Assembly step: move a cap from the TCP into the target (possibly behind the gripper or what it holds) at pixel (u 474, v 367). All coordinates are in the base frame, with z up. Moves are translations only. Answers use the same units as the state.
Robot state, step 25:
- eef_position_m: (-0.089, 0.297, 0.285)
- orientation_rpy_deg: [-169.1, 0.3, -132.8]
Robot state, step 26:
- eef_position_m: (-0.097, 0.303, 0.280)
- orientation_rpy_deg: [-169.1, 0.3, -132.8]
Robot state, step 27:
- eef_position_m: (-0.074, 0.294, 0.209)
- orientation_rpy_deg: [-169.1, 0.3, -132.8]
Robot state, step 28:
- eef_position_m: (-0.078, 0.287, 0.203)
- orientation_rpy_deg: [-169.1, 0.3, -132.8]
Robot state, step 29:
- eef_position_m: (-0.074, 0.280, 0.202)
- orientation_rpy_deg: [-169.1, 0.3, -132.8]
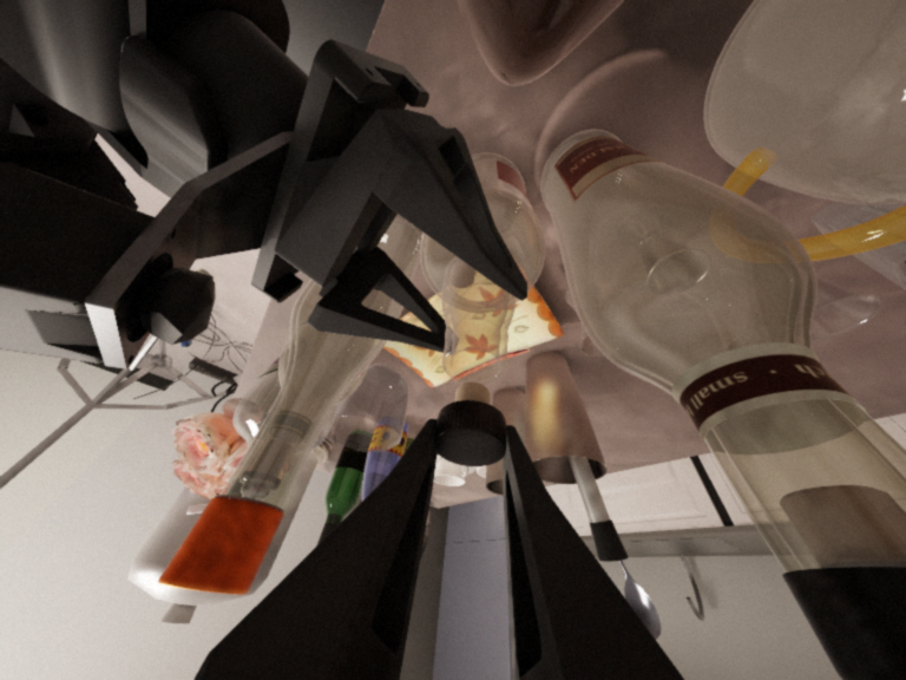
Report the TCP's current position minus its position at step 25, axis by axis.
(0.015, -0.017, -0.083)
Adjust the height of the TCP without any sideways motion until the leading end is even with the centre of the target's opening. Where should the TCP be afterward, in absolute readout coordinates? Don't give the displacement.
(-0.074, 0.280, 0.193)
